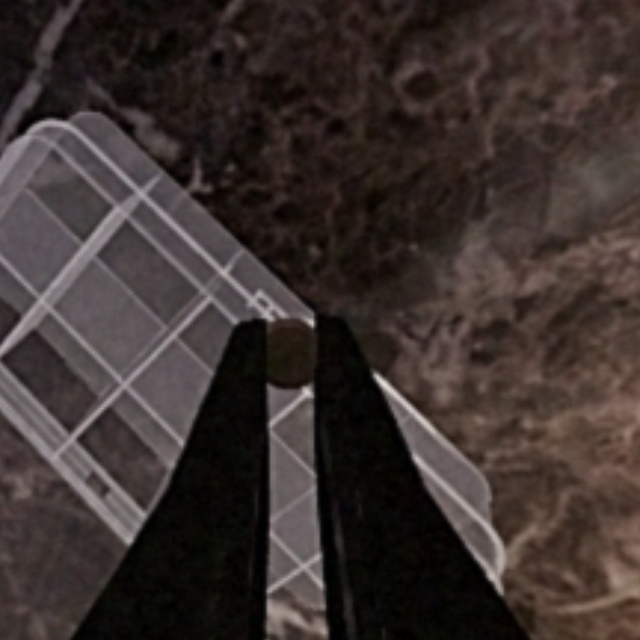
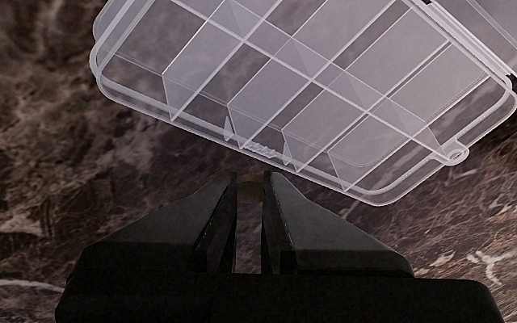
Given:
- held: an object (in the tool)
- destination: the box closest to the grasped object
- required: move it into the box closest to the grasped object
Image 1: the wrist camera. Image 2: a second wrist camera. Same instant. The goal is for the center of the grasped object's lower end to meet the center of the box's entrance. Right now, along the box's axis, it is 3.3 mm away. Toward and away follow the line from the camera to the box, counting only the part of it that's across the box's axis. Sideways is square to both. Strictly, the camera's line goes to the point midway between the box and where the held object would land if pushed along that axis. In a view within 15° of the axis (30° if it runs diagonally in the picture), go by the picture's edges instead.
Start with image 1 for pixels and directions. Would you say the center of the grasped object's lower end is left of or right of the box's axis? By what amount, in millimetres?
9.4 mm right
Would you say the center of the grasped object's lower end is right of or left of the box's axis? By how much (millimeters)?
9.4 mm right
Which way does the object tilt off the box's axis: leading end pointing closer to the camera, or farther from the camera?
Farther
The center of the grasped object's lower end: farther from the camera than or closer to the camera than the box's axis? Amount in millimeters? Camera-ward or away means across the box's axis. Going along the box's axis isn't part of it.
20.8 mm closer
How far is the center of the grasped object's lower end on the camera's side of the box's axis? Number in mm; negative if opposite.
20.8
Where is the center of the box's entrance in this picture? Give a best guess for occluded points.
(211,388)
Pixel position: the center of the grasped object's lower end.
(288,342)
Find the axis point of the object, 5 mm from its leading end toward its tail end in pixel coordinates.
(289,361)
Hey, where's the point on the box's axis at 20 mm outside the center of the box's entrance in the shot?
(165,475)
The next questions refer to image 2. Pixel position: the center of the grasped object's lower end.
(251,181)
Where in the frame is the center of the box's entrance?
(303,130)
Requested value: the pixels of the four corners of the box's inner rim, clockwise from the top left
(241,149), (311,81), (364,112), (296,171)
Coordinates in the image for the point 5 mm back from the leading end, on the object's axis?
(250,194)
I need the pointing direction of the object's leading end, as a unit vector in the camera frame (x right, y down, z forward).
[0.02, -0.78, 0.62]
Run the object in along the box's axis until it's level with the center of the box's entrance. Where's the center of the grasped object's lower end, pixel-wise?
(248,173)
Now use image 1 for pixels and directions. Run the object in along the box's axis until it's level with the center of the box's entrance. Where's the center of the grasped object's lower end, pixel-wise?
(293,331)
